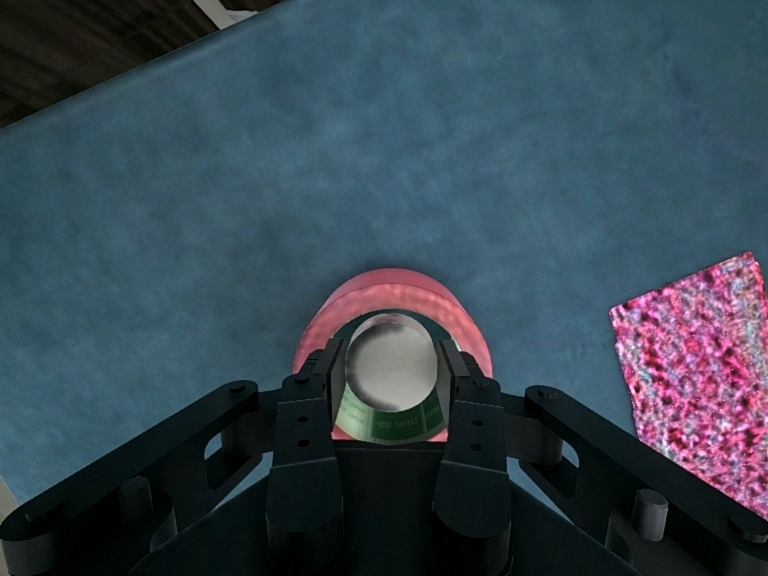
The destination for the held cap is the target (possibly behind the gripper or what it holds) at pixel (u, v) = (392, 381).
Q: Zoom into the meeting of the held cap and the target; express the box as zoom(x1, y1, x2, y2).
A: zoom(210, 150, 540, 480)
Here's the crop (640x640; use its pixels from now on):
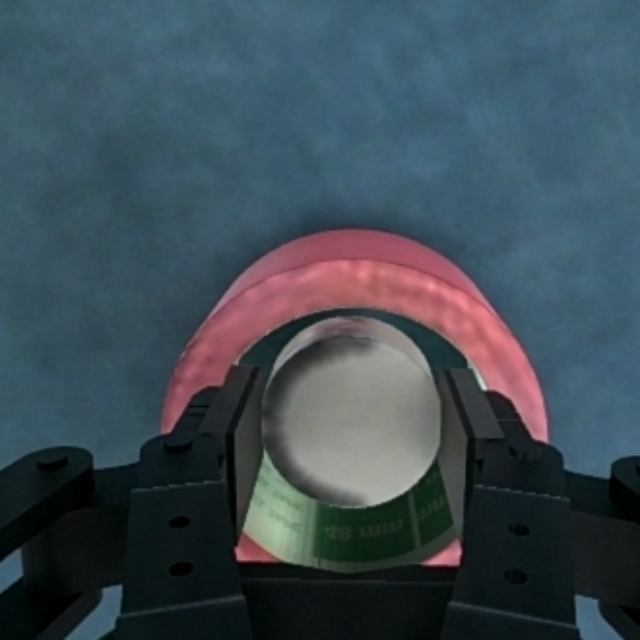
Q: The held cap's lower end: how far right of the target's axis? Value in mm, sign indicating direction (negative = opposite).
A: -0.4
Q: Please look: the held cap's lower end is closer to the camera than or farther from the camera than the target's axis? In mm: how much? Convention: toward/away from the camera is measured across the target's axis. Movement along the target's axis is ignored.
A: 16.8 mm closer
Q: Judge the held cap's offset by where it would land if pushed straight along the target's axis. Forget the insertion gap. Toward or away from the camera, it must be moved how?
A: Away from the camera
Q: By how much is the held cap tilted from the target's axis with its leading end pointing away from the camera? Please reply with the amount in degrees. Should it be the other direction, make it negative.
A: 1
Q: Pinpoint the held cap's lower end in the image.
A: (351, 394)
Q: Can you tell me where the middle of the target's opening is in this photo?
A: (353, 449)
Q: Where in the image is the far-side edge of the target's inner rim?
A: (352, 580)
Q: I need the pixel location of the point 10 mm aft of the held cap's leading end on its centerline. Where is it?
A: (351, 410)
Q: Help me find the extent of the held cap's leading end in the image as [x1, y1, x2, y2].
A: [268, 314, 434, 471]
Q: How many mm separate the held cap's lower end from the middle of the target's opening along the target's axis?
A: 4.9 mm
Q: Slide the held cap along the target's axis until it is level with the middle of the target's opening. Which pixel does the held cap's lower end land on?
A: (351, 387)
